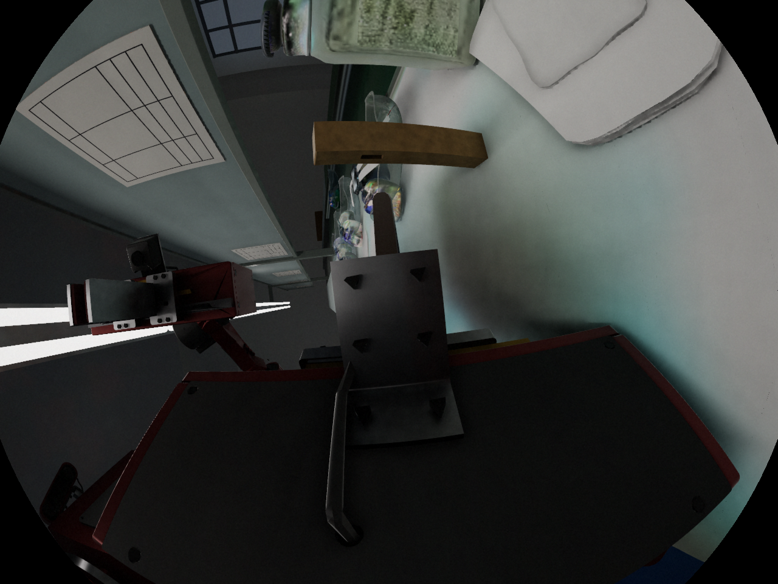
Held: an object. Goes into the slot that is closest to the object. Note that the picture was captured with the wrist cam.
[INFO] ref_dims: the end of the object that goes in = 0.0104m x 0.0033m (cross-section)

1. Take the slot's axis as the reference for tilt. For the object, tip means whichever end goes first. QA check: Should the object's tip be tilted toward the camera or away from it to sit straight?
The tip should be tilted 17° away from the camera.
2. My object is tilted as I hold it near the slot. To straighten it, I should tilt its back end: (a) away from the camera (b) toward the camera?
b
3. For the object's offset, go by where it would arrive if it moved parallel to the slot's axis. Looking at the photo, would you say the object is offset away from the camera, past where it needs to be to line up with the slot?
Yes
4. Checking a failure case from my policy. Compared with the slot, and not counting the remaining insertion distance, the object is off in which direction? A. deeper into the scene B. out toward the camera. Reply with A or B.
A
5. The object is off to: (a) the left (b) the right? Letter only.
b
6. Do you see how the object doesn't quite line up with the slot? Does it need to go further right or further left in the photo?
It needs to go further left.
